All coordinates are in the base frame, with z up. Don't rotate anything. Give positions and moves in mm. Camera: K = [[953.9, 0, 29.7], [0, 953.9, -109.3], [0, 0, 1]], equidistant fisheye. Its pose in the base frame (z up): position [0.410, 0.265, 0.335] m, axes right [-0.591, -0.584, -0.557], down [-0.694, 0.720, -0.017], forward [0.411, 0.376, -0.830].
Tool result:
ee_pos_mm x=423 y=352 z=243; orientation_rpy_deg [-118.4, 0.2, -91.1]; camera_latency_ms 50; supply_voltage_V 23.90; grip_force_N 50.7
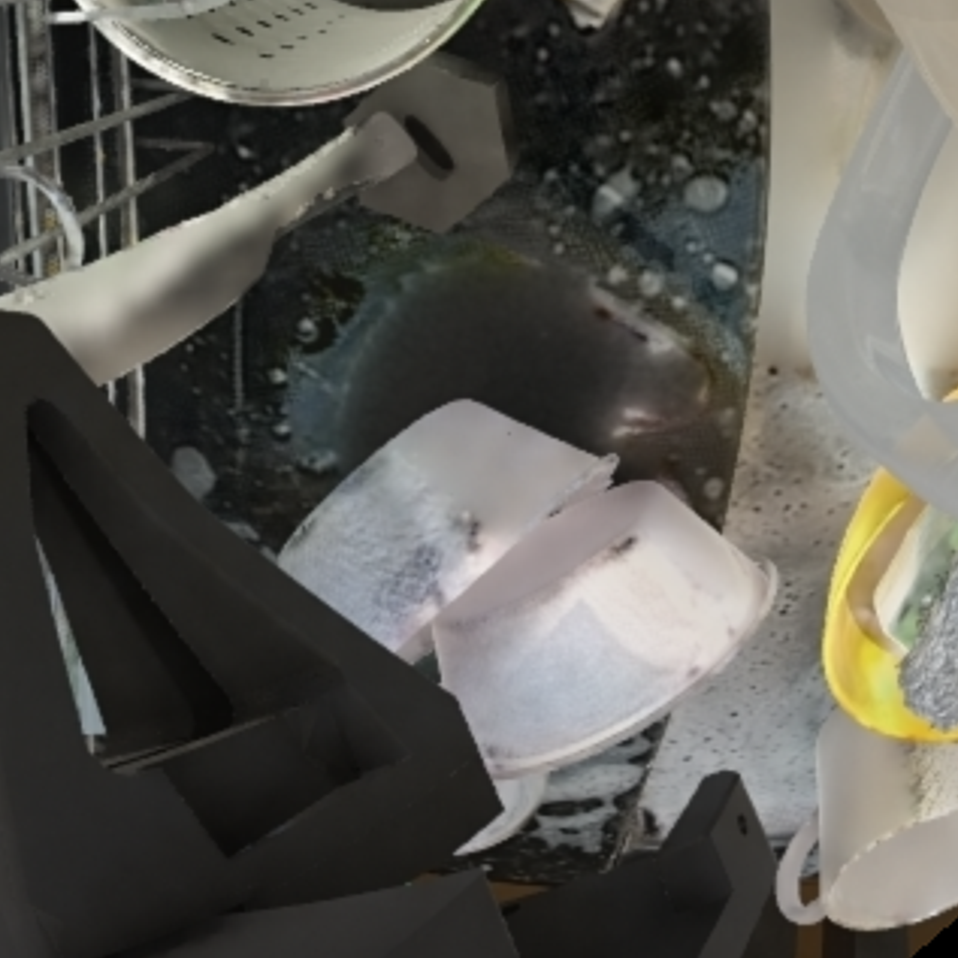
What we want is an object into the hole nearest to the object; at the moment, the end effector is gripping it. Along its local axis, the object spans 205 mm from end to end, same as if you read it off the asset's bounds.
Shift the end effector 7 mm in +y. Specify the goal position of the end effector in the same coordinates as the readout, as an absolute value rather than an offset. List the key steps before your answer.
Now at x=423 y=352 z=243
Move by x=0 y=7 z=0
x: 423 + 0 = 423
y: 352 + 7 = 359
z: 243 + 0 = 243
Answer: x=423 y=359 z=243
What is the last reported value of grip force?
50.7 N
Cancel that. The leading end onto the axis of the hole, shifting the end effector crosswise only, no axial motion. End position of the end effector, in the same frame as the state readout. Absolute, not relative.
x=414 y=353 z=243
